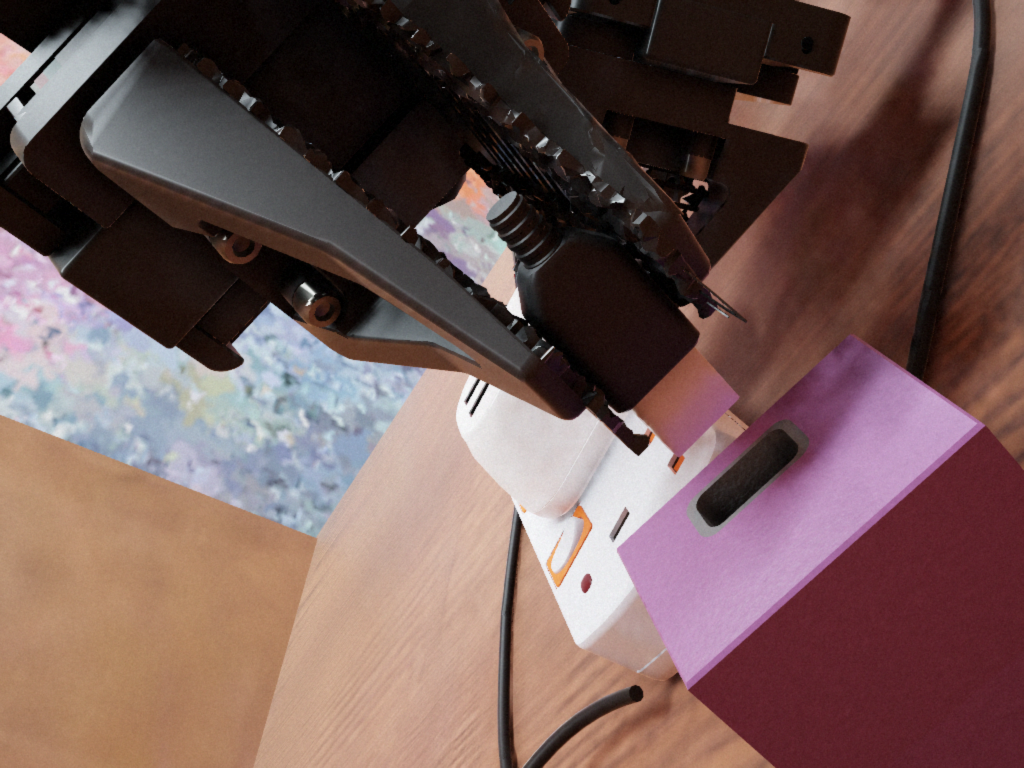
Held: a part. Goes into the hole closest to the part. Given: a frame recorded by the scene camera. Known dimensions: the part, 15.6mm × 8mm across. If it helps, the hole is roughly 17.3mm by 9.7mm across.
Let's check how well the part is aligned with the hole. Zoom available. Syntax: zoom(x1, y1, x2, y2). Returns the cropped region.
zoom(420, 200, 960, 740)
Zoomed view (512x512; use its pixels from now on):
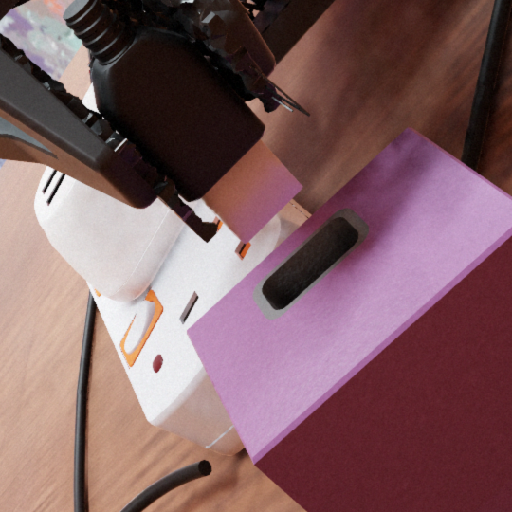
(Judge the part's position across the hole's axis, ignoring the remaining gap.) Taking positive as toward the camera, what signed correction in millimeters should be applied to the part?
-1.4 mm
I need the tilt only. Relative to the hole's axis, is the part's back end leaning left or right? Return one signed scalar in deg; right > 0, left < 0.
1
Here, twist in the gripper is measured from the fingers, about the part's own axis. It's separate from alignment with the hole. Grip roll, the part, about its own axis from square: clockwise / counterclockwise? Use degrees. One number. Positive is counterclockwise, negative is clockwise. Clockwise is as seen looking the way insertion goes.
-2
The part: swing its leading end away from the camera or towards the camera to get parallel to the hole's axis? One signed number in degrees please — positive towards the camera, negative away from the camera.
3
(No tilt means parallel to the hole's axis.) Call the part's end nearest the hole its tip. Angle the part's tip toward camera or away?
toward
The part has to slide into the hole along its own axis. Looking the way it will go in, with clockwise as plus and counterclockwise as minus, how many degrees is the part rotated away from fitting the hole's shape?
-7°
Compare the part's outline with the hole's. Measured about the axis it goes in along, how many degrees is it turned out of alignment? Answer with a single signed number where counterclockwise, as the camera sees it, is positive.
+7 degrees
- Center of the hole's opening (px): (309, 262)
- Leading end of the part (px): (268, 210)
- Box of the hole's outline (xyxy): [258, 212, 363, 314]
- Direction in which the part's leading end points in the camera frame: [0.65, 0.64, 0.40]
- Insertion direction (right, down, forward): [0.68, 0.65, 0.35]
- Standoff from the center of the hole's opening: 12.0 mm
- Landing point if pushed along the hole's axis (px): (317, 261)
